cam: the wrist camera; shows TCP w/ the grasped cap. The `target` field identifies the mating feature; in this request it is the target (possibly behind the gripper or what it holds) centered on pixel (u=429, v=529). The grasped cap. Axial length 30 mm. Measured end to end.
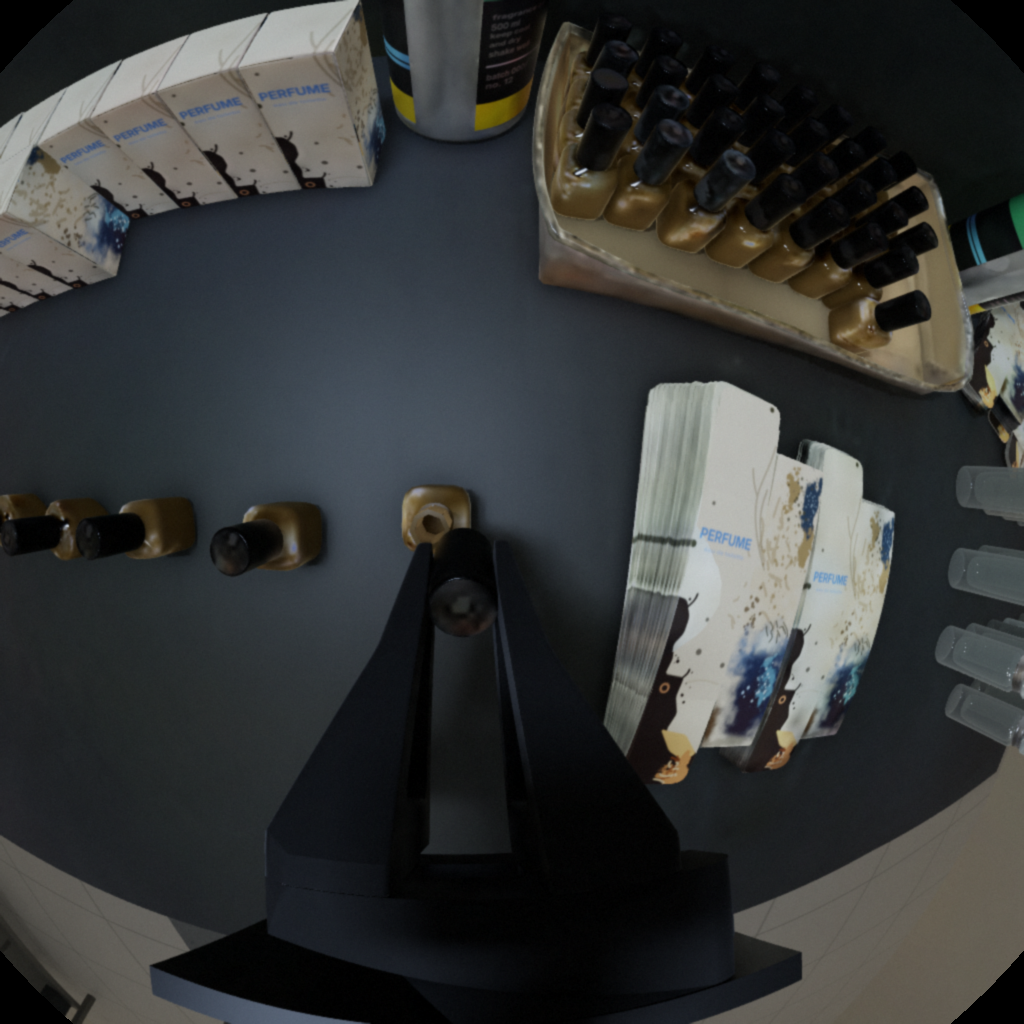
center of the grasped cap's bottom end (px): (463, 553)
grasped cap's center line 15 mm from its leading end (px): (463, 578)
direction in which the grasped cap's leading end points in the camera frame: [-0.09, -0.31, 0.95]
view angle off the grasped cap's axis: 23.3°
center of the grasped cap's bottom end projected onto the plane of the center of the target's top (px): (463, 547)
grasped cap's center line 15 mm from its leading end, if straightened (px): (463, 563)
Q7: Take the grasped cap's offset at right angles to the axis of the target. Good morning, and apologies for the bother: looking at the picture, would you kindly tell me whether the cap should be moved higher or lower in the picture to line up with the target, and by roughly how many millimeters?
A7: Higher, by 5.4 mm
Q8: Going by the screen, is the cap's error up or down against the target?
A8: The error is down on the screen.
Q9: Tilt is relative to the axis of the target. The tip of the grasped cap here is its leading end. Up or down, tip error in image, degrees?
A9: Up 14.2°
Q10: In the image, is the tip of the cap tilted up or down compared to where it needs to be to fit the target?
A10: up
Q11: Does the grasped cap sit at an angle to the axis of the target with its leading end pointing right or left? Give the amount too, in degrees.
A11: 0.3° right
